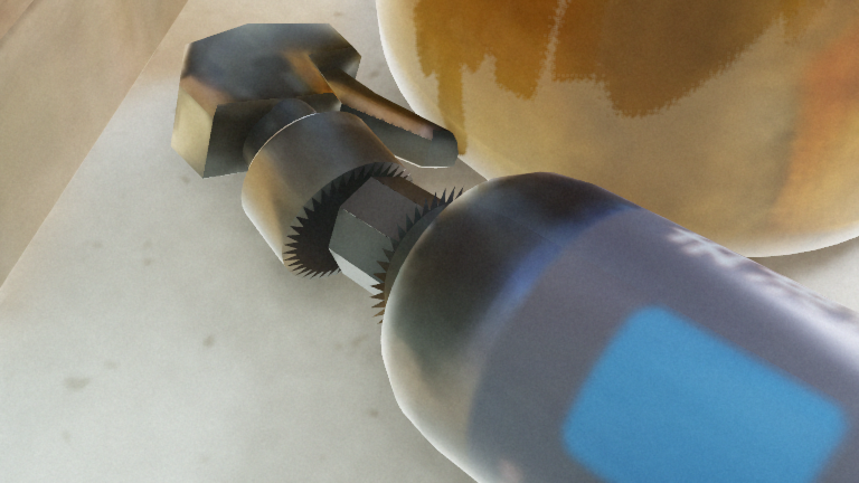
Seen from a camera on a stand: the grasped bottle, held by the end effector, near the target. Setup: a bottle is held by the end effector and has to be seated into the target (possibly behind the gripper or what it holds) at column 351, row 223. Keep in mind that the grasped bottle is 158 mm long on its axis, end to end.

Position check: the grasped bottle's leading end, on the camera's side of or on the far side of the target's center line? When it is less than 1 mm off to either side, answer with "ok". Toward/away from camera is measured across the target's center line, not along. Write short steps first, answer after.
Leading end at [372, 225], target at [351, 223]
Gap along the axis ≈ 5.2 mm
Pushed straight in, it lands at [357, 206]
Its miss has a component of 8.5 px towards the camera
Scale that way ≈ 2.83 px/mm
Offset = 8.5 / 2.83 = 3.0 mm
So: Camera's side
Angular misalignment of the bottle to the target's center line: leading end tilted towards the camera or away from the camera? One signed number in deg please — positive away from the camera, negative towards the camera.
10
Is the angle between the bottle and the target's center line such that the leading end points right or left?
Left
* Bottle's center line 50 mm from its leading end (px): [585, 360]
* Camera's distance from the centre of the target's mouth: 17.8 cm
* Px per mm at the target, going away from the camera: 2.8
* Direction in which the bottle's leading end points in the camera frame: [-0.69, -0.43, 0.58]
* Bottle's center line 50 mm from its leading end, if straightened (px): [543, 431]
